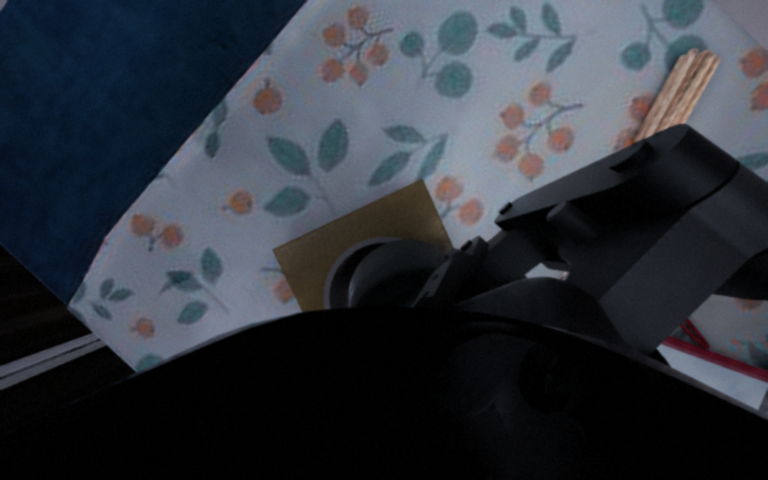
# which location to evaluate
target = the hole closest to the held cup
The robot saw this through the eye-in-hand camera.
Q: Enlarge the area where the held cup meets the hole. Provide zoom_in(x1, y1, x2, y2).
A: zoom_in(310, 190, 600, 480)
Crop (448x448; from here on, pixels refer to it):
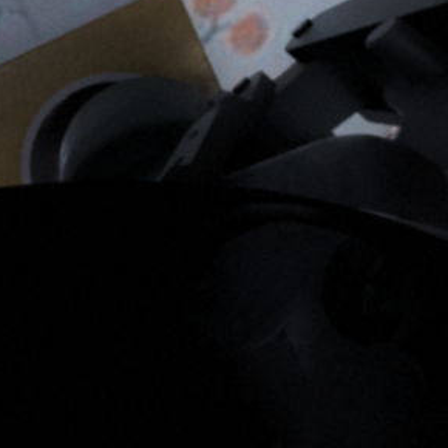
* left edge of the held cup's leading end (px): x=59, y=165
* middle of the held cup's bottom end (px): x=150, y=165
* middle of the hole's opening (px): x=116, y=169
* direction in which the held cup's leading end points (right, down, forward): [-0.02, -0.14, 0.99]

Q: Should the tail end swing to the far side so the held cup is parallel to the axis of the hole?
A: no

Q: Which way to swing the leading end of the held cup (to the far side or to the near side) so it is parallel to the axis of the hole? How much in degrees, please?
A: far side, 4°
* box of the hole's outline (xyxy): [29, 81, 205, 253]

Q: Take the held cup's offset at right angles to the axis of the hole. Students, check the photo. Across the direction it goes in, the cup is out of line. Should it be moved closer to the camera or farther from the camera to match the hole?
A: Farther

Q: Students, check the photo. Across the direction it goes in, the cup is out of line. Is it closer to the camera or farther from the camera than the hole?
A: Closer
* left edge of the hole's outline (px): x=29, y=166
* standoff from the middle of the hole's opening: 5.3 mm
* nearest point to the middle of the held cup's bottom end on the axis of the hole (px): x=115, y=172
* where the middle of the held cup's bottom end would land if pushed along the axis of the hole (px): x=149, y=161
